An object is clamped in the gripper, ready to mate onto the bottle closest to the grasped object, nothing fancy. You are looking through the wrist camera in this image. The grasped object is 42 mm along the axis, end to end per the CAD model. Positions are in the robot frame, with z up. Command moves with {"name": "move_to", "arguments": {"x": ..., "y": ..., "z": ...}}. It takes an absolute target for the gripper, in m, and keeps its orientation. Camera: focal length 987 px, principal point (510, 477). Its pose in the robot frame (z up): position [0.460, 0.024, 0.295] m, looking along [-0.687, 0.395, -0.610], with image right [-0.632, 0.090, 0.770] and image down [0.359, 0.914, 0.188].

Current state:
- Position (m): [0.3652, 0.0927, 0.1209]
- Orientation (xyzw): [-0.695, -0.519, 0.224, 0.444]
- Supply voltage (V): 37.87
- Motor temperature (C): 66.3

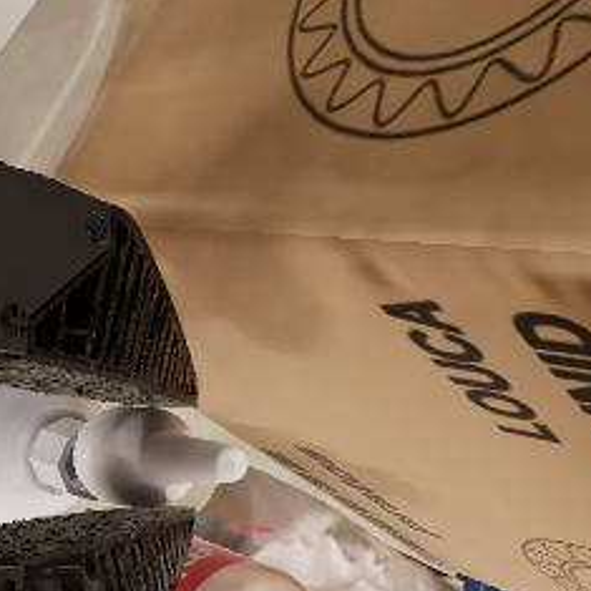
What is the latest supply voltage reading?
37.87 V
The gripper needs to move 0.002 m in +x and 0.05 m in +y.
{"name": "move_to", "arguments": {"x": 0.3672, "y": 0.1427, "z": 0.1209}}
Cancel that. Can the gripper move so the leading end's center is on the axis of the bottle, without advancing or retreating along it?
{"name": "move_to", "arguments": {"x": 0.3701, "y": 0.0929, "z": 0.1209}}
